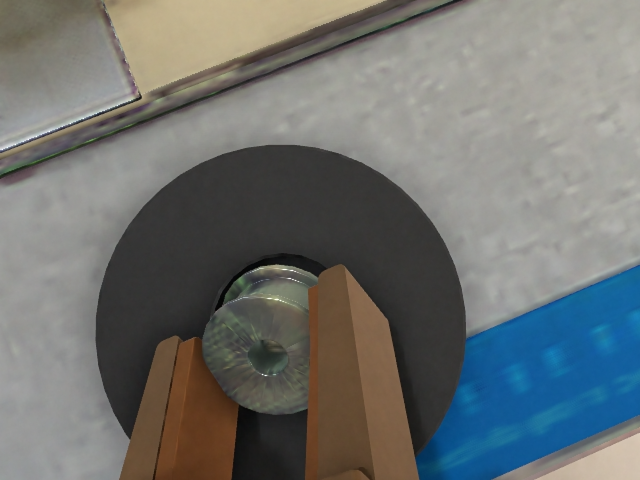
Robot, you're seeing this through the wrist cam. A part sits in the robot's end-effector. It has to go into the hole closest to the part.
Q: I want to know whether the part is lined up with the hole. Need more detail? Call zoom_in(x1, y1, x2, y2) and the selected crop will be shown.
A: zoom_in(140, 190, 430, 480)
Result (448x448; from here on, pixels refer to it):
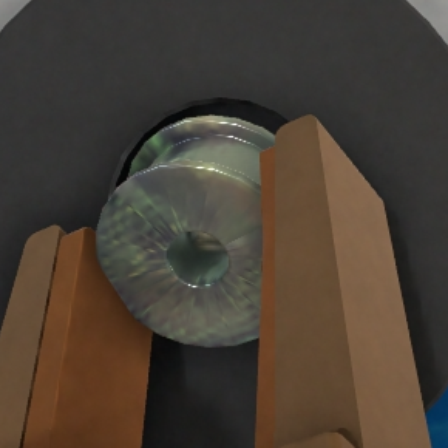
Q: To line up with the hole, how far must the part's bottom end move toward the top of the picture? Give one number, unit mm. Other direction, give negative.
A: -0.7
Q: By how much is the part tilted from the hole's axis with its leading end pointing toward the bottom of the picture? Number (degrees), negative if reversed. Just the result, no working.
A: -29
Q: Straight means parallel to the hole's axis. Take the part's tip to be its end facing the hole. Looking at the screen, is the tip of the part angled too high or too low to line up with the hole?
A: Too high
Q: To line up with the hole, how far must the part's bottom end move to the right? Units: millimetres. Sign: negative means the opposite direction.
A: -0.2
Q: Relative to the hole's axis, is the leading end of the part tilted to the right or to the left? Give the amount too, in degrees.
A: Right, 13°
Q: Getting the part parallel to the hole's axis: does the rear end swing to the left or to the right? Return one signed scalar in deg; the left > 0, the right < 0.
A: -13
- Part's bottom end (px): (222, 204)
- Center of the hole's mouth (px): (220, 210)
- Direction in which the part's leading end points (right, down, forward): [0.18, -0.40, 0.90]
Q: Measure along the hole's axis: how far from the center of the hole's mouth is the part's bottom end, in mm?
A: Hard to tell from nearly end-on: about 5 to 19 mm. A side view would settle it.
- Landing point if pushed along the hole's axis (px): (222, 203)
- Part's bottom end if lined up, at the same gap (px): (220, 210)
